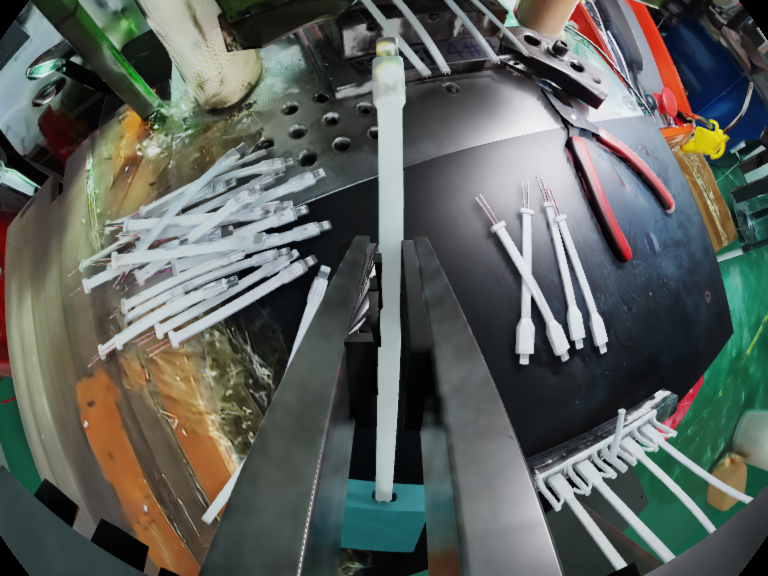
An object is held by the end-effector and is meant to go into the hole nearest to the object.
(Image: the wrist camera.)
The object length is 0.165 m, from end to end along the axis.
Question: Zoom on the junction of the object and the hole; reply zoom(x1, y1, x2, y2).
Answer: zoom(330, 450, 430, 550)
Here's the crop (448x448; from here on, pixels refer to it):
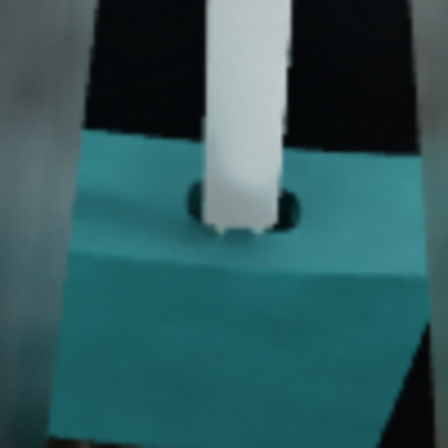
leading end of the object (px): (239, 231)
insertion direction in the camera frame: [-0.12, 0.96, 0.24]
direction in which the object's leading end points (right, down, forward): [0.00, 0.97, 0.23]
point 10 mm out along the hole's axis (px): (257, 141)
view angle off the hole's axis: 39°
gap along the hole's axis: 0.7 mm
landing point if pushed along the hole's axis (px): (238, 236)
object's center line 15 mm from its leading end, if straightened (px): (260, 133)
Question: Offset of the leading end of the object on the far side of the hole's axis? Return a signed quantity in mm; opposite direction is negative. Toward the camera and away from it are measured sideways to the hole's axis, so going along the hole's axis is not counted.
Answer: -3.9
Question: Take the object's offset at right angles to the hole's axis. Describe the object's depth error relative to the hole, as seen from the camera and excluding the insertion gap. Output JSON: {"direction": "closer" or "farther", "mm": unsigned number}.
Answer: {"direction": "closer", "mm": 3.9}
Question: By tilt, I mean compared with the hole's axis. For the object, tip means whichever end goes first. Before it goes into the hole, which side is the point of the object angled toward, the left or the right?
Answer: It's angled toward the right.
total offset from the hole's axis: 3.9 mm
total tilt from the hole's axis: 7°
